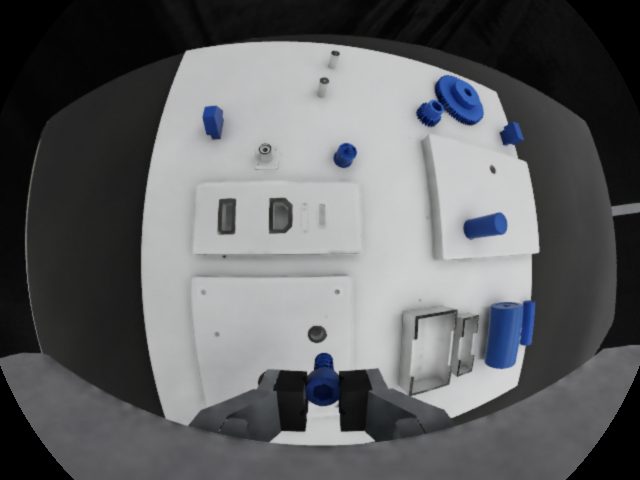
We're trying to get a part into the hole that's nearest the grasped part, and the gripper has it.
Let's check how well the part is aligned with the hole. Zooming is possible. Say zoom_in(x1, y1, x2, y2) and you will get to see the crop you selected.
zoom_in(260, 290, 380, 410)
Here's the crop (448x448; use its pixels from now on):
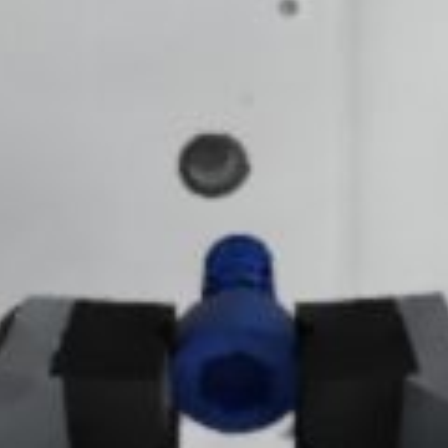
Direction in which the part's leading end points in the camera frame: [0.03, 0.08, 1.00]
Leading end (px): (238, 262)
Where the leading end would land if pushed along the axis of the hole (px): (196, 145)
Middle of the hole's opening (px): (213, 165)
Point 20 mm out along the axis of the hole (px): (228, 203)
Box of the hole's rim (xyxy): [189, 143, 237, 188]
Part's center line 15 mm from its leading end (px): (237, 317)
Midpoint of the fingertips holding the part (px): (236, 352)
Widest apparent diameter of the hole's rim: 49 px
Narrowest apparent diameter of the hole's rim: 45 px
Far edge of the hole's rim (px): (221, 187)

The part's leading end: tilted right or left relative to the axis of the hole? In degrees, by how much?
9° right

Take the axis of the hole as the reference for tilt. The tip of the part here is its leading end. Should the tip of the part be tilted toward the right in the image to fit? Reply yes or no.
no

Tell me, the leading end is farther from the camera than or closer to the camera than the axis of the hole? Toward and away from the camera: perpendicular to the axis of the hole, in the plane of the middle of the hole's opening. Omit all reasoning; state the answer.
Closer

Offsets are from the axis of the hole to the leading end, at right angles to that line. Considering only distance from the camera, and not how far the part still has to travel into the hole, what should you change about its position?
Move it farther from the camera
